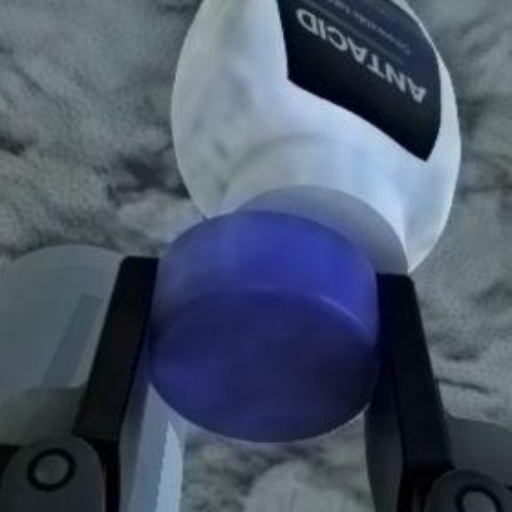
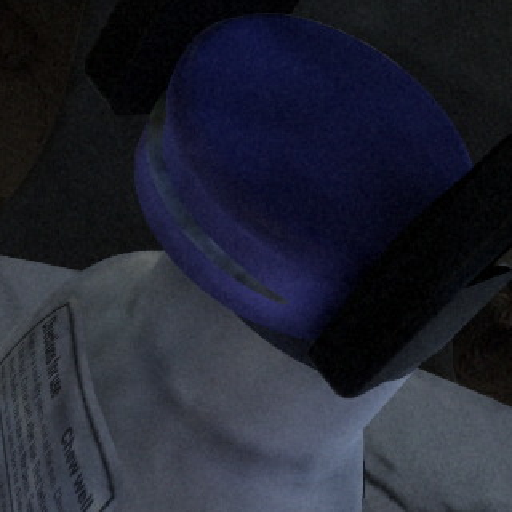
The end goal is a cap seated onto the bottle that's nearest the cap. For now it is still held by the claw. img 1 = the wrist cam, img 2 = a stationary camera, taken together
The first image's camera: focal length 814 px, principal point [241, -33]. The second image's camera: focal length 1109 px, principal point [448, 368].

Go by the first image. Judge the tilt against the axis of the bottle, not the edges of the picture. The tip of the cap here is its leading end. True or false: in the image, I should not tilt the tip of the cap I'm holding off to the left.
True
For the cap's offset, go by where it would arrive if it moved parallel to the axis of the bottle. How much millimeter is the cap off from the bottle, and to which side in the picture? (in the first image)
7.2 mm to the left
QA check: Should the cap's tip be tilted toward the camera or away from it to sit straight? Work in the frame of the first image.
The tip should be tilted 9.8° away from the camera.
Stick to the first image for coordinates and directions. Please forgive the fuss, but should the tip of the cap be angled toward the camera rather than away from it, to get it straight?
No
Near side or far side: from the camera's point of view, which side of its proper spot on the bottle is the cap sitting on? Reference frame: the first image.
Far side
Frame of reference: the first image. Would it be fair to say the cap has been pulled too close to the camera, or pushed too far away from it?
pushed
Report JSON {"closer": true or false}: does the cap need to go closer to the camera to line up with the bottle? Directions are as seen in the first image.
{"closer": true}
